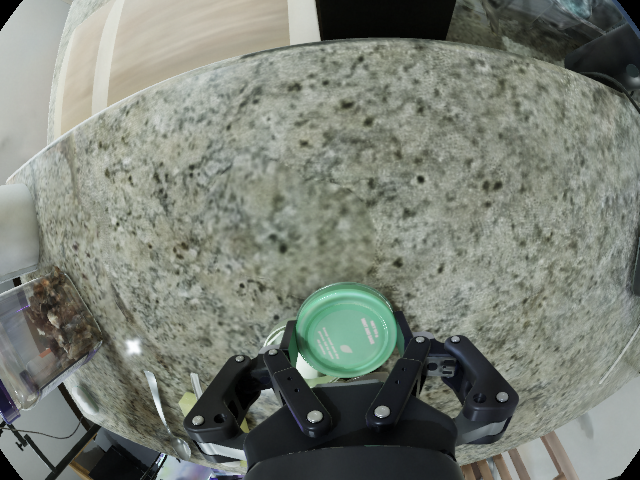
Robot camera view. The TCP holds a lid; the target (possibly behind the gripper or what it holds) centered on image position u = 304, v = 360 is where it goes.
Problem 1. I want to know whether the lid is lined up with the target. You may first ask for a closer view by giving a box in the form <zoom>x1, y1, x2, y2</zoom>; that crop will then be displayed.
<zoom>270, 150, 550, 430</zoom>
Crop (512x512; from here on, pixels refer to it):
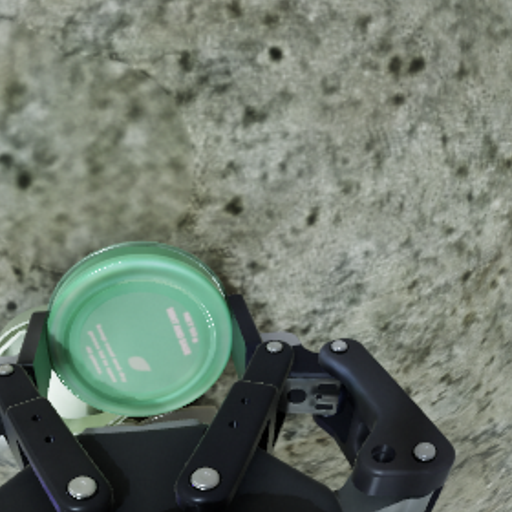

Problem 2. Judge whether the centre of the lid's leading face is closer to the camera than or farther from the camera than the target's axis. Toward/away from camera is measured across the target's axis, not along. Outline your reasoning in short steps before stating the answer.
Leading end at (139, 327), target at (62, 384)
Gap along the axis ≈ 3.1 mm
Pushed straight on, it lands at (139, 323)
Its miss has a component of 69.3 px closer to the camera
Scale that way ≈ 1.95 px/mm
Offset = 69.3 / 1.95 = 35.5 mm
Answer: Closer

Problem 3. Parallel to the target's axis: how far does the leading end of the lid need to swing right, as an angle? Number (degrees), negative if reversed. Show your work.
Leading end at (139, 327)
10 mm back along its center line: (139, 340)
If it were straight, that would be at (139, 340)
The difference has a component of 0.2 px right
At about 2.69 px/mm, that's 0.2 / 2.69 = 0.1 mm
Its rear end leans asin(0.1 / 10) = 1° that way, so its leading end points left
Answer: 1

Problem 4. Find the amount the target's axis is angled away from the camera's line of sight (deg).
39°

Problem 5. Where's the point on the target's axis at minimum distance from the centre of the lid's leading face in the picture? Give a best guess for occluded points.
(61, 389)
